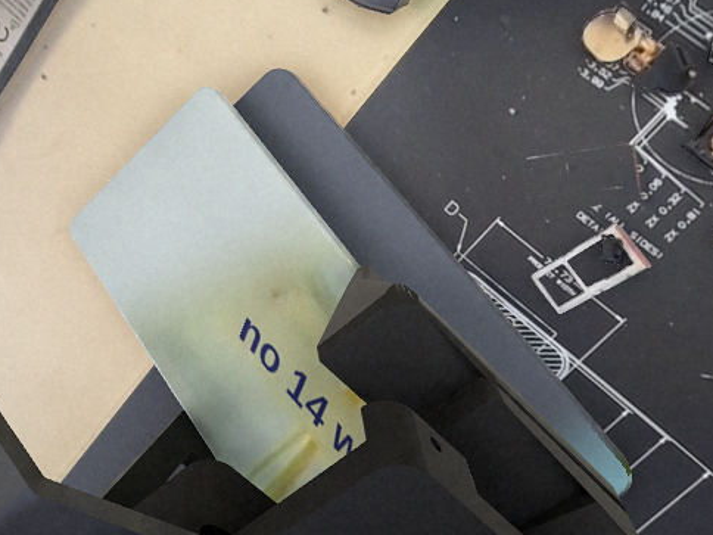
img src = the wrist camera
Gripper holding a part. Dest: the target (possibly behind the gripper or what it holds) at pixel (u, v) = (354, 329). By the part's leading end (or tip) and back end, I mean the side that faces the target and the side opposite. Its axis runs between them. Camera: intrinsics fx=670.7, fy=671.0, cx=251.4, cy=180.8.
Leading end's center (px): x=289, y=360
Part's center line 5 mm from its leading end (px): x=284, y=363
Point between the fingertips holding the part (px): x=282, y=355
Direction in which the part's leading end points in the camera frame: [0.40, 0.04, 0.91]
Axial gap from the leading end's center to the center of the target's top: 17 mm
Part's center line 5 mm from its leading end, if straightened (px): x=285, y=365
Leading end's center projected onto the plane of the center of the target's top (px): x=305, y=343
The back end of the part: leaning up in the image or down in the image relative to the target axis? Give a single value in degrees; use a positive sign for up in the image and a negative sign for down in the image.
+6
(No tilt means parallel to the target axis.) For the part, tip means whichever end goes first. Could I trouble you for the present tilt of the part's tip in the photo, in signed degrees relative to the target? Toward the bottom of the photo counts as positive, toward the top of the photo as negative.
+6°
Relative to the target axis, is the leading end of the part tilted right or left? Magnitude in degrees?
Right, 4 deg
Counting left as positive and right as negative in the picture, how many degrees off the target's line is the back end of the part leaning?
4°
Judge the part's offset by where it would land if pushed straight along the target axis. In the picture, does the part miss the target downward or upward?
It misses downward in the picture.
